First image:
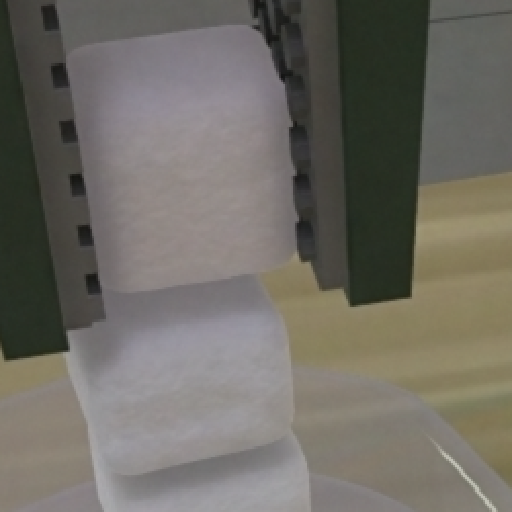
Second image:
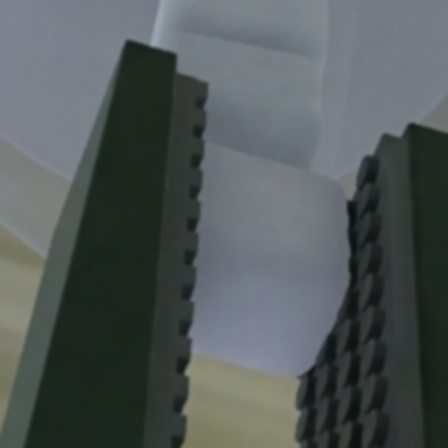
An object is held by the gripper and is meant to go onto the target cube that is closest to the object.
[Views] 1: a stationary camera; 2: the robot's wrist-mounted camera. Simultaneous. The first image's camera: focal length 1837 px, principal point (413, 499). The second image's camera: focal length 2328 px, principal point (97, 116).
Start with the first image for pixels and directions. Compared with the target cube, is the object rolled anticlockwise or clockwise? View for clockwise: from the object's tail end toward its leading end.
Clockwise

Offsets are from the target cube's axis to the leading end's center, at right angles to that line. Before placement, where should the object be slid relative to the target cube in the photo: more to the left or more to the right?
It should be slid more to the left.

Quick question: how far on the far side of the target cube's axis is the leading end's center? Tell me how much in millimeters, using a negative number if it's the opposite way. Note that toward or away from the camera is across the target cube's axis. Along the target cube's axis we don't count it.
0.8

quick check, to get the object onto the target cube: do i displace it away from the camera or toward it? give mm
toward the camera, 0.8 mm

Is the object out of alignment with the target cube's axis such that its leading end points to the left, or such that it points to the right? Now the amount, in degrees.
0°

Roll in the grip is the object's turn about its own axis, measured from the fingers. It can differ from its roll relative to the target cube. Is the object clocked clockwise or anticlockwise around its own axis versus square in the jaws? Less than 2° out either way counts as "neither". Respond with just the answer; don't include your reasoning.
neither
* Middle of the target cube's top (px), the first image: (166, 286)
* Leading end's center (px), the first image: (190, 249)
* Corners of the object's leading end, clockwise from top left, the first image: (81, 222), (273, 193), (304, 278), (101, 310)
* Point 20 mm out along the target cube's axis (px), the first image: (137, 56)
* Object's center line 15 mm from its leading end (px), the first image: (170, 78)
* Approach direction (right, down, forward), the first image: [0.01, 0.75, 0.67]
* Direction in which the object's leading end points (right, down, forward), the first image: [0.01, 0.74, 0.67]
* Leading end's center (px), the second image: (246, 201)
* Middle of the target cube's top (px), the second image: (220, 182)
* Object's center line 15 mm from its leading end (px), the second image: (242, 308)
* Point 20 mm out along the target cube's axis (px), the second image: (215, 323)
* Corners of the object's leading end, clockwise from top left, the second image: (184, 125), (352, 172), (306, 274), (143, 229)
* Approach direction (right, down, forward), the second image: [0.07, -0.56, 0.82]
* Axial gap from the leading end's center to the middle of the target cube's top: 2.7 mm
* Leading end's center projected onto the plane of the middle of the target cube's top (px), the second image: (247, 184)
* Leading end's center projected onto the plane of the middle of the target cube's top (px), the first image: (193, 277)

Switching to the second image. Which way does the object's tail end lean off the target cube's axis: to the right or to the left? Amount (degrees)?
0°
